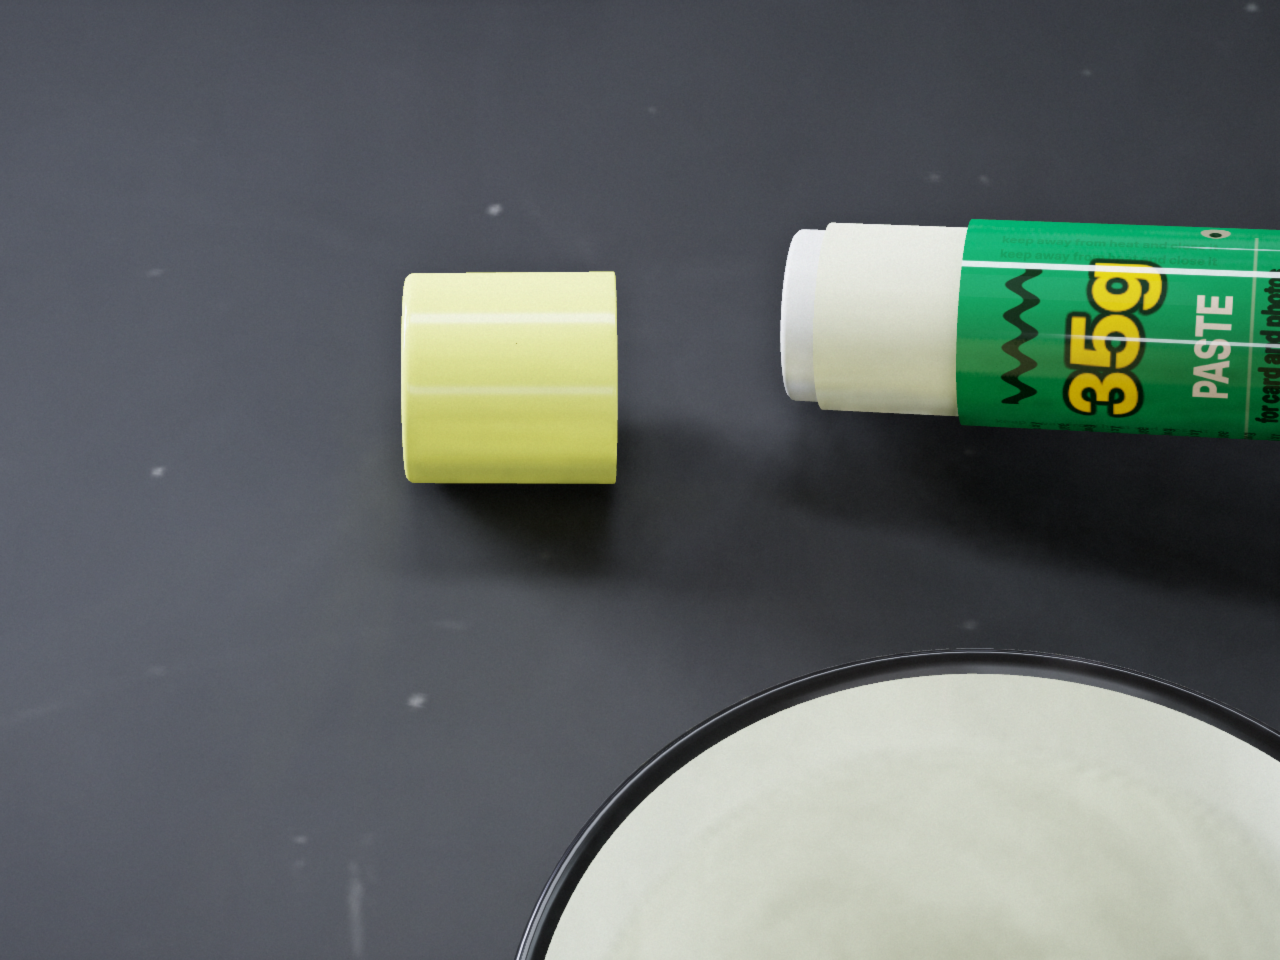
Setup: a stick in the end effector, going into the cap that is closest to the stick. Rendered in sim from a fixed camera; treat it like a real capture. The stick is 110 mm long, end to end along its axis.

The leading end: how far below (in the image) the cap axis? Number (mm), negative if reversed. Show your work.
Leading end at [793, 314], cap at [614, 377]
Gap along the axis ≈ 26.1 mm
Pushed straight in, it lands at [613, 315]
Its miss has a component of 62.6 px up in the image
Scale that way ≈ 6.97 px/mm
Offset = 62.6 / 6.97 = 9.0 mm
Answer: -9.0
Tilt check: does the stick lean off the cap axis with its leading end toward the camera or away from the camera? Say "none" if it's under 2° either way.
Away
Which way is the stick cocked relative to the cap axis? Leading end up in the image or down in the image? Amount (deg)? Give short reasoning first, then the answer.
Leading end at [793, 314]
50 mm back along its center line: [1142, 329]
If it were straight, that would be at [1136, 314]
The difference has a component of 16.2 px down in the image
At about 6.98 px/mm, that's 16.2 / 6.98 = 2.3 mm
Its tail end leans asin(2.3 / 50) = 3° that way, so its leading end points up in the image
Answer: Up, 3°
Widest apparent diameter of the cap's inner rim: 192 px
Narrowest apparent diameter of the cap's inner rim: 4 px
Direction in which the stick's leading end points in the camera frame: [-0.98, -0.05, 0.20]
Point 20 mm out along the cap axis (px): [755, 377]
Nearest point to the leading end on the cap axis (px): [797, 377]
